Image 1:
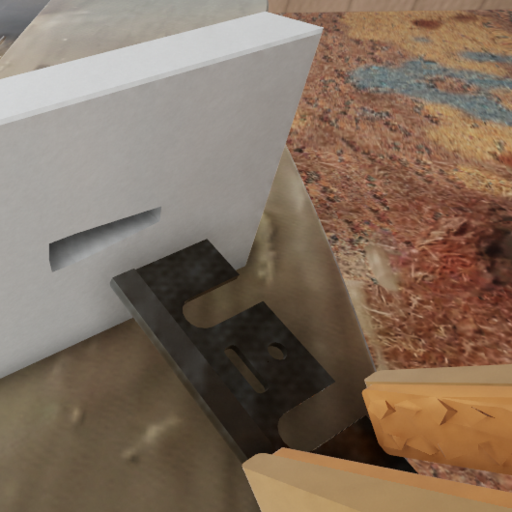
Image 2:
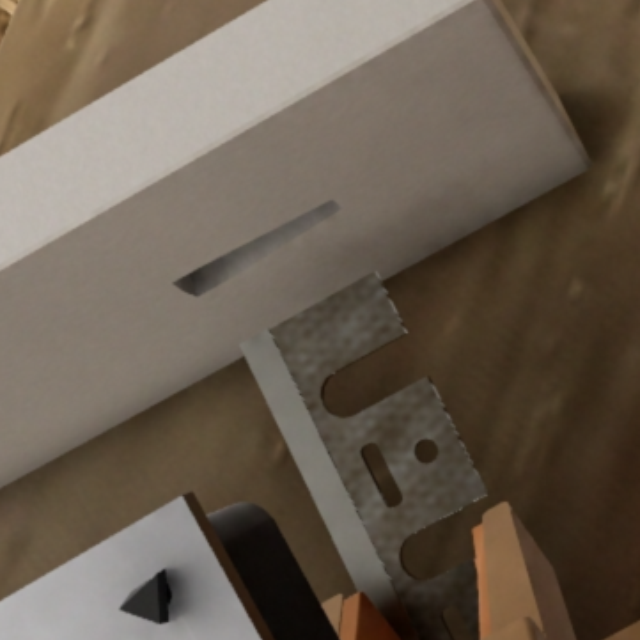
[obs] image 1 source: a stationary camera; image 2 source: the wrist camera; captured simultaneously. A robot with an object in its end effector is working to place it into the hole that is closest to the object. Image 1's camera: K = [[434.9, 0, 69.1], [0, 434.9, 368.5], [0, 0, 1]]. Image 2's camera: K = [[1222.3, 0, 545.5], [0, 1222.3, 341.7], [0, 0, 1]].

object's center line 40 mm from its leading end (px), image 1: [290, 420]
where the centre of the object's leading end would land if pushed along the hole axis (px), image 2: [279, 235]
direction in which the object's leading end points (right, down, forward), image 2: [-0.46, -0.88, 0.13]
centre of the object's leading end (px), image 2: [307, 308]
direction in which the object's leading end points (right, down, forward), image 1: [-0.50, -0.79, 0.36]
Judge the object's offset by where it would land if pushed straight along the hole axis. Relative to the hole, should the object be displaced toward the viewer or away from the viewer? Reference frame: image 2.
Away from the viewer
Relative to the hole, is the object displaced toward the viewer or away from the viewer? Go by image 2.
Toward the viewer
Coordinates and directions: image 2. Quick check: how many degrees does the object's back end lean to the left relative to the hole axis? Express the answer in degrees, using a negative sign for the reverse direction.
-5
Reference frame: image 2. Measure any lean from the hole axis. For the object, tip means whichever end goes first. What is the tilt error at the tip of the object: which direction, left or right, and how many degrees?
Left, 5°
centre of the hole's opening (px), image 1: [107, 236]
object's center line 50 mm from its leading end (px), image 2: [451, 600]
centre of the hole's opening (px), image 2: [260, 248]
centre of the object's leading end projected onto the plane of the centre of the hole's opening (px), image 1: [122, 228]
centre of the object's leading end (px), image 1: [159, 261]
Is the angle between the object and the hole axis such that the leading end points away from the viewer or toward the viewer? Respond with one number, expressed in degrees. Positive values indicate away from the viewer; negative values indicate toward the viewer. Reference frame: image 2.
-13
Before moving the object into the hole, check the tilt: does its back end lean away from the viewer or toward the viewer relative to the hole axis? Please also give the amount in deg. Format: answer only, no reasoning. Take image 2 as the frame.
away, 13°
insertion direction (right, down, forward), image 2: [-0.39, -0.85, 0.35]
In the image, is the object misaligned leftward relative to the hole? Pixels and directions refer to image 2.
No
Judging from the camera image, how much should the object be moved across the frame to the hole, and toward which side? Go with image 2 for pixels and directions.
3.6 mm toward the left
